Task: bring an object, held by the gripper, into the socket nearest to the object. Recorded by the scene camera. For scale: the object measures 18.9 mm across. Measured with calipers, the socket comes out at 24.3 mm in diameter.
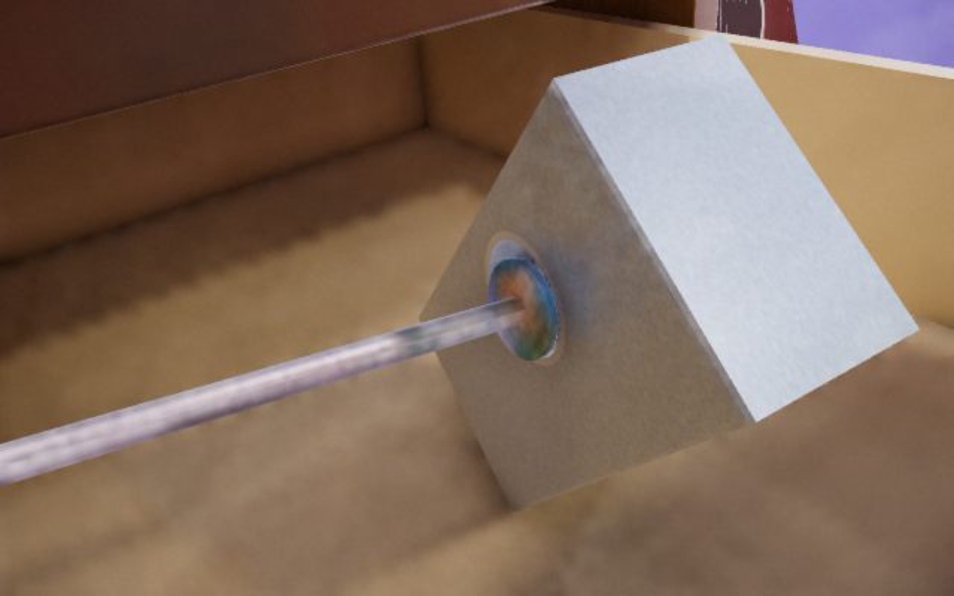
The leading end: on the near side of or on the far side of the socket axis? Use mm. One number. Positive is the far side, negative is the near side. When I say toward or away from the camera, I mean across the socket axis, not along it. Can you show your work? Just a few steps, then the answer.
Leading end at [525, 307], socket at [522, 299]
Gap along the axis ≈ 4.9 mm
Pushed straight in, it lands at [548, 298]
Its miss has a component of 24.0 px to the near side
Scale that way ≈ 2.46 px/mm
Offset = 24.0 / 2.46 = 9.8 mm
Answer: -9.8

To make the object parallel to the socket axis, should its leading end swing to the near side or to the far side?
Near side

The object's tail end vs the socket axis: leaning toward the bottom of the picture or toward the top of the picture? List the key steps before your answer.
Leading end at [525, 307]
50 mm back along its center line: [252, 389]
If it were straight, that would be at [255, 417]
The difference has a component of 26.4 px toward the top of the picture
At about 6.69 px/mm, that's 26.4 / 6.69 = 3.9 mm
Its tail end leans asin(3.9 / 50) = 4° that way, so its leading end points toward the bottom of the picture
Answer: Up
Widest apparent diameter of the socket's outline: 125 px
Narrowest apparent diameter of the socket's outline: 56 px
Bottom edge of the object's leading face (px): [542, 358]
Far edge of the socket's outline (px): [498, 309]
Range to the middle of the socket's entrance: 14.4 cm
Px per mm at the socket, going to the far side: 2.3
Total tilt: 9°
